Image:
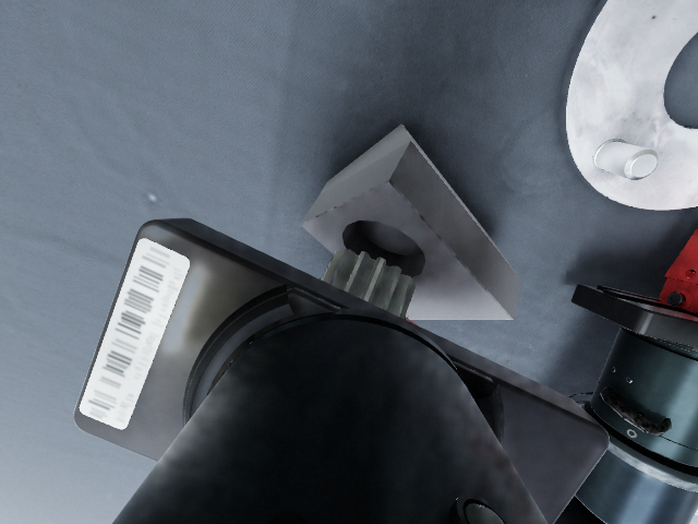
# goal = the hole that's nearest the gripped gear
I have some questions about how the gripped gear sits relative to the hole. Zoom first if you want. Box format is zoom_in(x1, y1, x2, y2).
zoom_in(250, 150, 430, 330)
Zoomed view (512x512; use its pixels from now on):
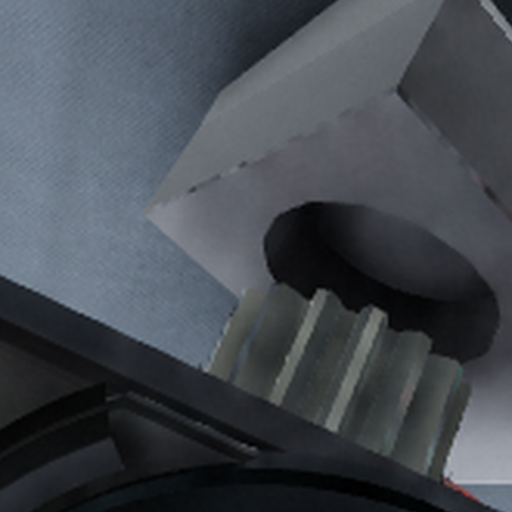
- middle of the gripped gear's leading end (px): (350, 349)
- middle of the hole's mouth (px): (377, 290)
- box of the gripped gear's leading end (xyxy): [236, 281, 472, 407]
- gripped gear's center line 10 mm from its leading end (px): (329, 401)
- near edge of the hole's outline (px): (410, 221)
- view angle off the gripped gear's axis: 69.6 degrees
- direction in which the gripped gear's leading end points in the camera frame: [0.38, -0.85, 0.35]
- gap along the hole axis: 9.7 mm
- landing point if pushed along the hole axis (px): (372, 305)
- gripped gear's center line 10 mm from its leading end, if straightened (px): (327, 398)

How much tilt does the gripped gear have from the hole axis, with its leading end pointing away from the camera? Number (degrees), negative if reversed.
-7.3

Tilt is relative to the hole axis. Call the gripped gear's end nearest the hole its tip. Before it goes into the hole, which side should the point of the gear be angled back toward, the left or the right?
It should be angled back toward the right.

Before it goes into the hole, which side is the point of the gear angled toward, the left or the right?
It's angled toward the left.

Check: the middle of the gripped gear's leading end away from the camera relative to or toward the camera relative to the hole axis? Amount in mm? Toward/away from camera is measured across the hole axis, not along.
away, 5.0 mm
